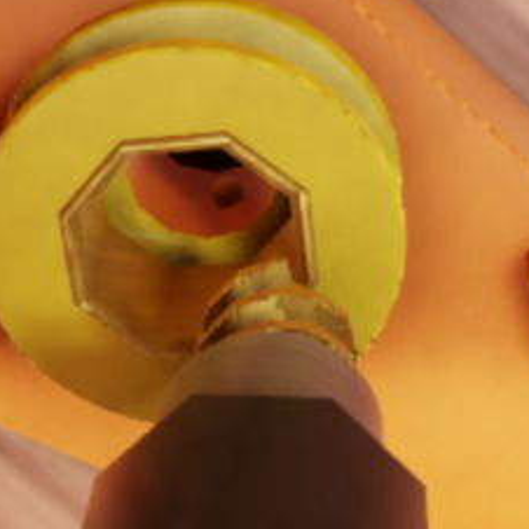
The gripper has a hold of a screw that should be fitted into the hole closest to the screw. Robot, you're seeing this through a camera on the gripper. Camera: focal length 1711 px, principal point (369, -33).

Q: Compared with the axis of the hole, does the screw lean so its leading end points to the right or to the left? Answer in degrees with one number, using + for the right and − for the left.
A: 1
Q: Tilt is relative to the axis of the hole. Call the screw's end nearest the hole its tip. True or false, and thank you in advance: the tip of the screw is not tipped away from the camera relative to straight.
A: False
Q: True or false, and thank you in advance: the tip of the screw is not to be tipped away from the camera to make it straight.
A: True
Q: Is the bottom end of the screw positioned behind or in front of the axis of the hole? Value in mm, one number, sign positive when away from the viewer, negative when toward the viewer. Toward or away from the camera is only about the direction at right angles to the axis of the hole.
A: 5
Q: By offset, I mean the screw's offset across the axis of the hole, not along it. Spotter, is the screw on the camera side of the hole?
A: No
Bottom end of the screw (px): (279, 324)
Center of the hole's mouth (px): (189, 250)
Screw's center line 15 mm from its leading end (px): (270, 428)
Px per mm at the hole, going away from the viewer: 11.2
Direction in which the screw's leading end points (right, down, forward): [-0.01, -0.28, 0.96]
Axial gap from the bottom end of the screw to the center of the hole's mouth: 2 mm
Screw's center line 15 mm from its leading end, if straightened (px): (273, 442)
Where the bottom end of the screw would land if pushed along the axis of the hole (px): (280, 310)
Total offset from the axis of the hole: 9 mm
